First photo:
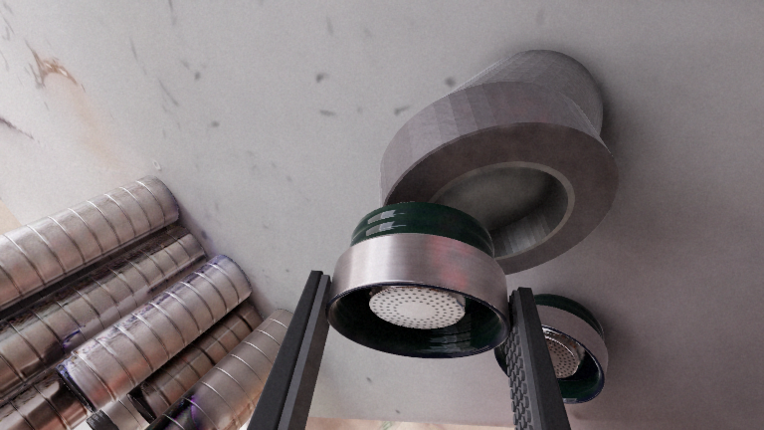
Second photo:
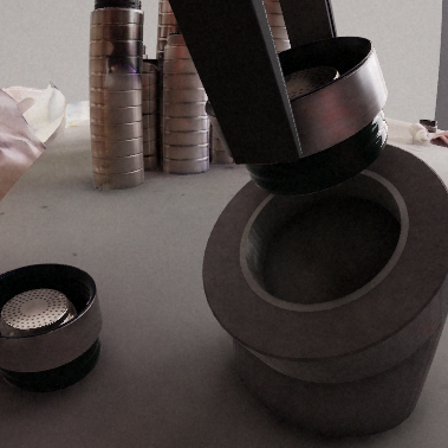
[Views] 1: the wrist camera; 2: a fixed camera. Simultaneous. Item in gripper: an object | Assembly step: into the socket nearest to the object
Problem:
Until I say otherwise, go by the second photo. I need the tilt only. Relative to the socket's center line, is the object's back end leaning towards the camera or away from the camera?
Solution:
away

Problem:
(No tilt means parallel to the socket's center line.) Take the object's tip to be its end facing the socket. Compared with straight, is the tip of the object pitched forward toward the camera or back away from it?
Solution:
The tip is pitched forward toward the camera.

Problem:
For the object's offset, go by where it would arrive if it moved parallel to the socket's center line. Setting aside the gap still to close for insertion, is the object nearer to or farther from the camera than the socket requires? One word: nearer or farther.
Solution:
farther

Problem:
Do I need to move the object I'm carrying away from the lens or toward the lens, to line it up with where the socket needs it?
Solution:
I need to move it toward the lens.

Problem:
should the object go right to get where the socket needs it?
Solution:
no
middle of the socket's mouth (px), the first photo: (495,218)
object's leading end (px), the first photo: (420,245)
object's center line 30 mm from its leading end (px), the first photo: (416,310)
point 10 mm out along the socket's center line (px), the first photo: (500,236)
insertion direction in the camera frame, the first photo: [-0.04, -0.75, 0.66]
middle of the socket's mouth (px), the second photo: (319,229)
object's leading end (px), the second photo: (318,150)
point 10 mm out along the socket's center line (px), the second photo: (311,213)
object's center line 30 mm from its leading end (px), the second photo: (292,86)
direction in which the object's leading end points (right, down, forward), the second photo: [0.37, 0.76, 0.54]
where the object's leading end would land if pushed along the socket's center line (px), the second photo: (325,166)
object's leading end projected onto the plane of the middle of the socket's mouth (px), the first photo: (418,228)

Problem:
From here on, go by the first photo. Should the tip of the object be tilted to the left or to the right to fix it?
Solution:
The tip should be tilted to the left.

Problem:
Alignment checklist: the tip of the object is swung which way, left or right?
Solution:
right
